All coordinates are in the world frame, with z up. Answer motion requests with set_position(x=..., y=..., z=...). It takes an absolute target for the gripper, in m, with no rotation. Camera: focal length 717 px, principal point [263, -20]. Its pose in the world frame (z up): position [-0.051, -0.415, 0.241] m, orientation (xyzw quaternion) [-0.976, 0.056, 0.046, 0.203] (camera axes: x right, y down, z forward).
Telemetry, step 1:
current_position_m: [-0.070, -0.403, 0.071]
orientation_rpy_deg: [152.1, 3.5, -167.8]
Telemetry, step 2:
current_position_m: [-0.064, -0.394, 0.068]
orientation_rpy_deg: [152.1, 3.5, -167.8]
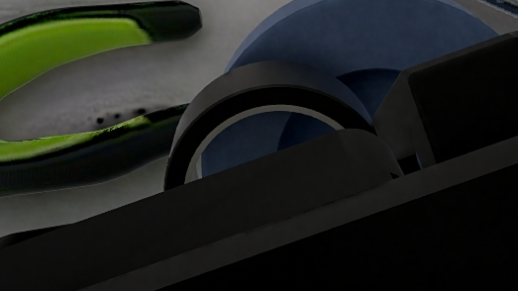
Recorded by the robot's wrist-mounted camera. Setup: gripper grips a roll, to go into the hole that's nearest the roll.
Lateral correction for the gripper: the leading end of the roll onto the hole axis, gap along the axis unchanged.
set_position(x=-0.039, y=-0.401, z=0.064)
